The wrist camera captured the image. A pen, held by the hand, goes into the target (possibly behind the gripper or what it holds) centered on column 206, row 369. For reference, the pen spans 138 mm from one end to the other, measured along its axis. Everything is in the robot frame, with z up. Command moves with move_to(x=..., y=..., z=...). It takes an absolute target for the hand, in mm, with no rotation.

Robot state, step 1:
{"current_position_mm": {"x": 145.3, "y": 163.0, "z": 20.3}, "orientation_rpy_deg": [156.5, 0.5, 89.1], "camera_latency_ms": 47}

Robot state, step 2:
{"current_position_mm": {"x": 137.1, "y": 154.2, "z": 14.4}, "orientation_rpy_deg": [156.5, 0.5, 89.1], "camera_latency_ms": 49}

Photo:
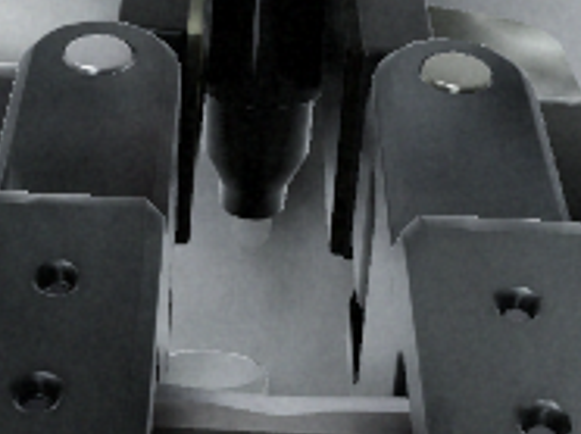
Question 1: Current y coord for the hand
154.2 mm
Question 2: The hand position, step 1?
{"x": 145.3, "y": 163.0, "z": 20.3}
